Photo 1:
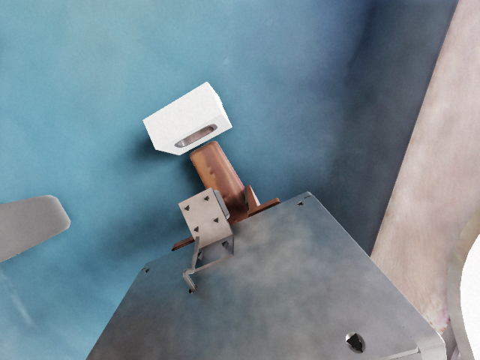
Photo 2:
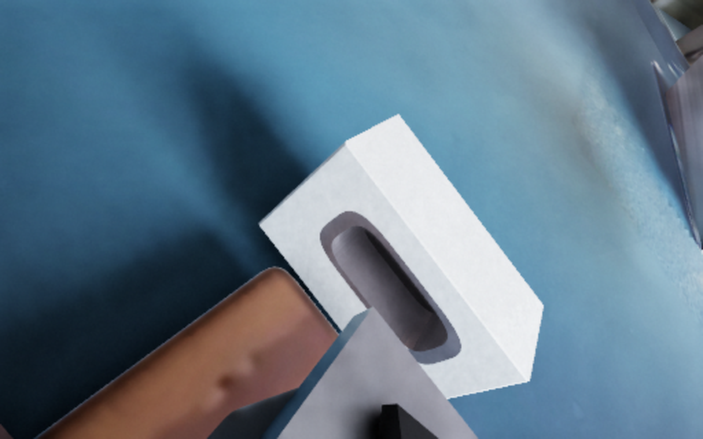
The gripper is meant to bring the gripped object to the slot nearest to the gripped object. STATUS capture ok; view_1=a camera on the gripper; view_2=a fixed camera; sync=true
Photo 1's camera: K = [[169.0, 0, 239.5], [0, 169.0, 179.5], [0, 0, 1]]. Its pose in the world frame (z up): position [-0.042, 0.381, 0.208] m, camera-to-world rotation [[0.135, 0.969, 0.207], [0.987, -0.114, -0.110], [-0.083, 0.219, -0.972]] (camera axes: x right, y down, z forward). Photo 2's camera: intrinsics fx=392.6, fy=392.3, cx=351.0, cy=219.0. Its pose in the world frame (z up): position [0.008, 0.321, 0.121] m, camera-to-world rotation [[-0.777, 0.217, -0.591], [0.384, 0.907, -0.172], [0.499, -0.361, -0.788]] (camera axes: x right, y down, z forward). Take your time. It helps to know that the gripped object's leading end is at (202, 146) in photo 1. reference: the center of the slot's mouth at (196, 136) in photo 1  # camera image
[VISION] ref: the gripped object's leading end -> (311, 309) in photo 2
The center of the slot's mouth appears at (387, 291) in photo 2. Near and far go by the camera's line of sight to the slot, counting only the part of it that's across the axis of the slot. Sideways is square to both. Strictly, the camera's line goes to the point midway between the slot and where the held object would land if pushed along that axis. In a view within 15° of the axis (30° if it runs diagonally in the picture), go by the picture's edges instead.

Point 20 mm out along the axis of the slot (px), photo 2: (349, 341)

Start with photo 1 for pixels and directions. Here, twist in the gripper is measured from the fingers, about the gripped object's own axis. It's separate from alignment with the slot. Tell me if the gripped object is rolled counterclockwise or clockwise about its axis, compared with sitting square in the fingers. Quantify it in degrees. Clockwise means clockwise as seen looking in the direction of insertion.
Clockwise, 2°
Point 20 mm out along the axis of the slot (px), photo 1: (204, 154)
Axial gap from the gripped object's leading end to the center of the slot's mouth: 3.2 mm
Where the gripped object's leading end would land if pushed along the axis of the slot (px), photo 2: (317, 303)
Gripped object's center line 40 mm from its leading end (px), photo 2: (195, 426)

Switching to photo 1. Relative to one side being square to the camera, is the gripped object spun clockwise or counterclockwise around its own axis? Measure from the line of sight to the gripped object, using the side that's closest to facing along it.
Counterclockwise

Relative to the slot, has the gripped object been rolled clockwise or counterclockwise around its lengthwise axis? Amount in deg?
Clockwise, 2°
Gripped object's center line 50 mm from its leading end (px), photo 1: (223, 184)

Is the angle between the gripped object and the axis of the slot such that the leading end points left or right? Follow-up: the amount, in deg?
Left, 5°

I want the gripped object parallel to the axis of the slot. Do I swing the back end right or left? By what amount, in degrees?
Left, 5°

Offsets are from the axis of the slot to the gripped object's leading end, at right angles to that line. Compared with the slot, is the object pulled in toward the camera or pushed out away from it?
Pushed out
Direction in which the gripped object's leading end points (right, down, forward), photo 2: [0.59, -0.51, 0.62]

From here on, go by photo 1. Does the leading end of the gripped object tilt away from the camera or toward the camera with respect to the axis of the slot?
Toward

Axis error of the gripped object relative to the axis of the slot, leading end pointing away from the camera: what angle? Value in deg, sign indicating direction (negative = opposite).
-11
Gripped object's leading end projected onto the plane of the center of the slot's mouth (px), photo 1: (201, 144)

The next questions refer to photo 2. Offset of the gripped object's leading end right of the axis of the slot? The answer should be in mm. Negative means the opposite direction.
-12.1

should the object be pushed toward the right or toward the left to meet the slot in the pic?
toward the right
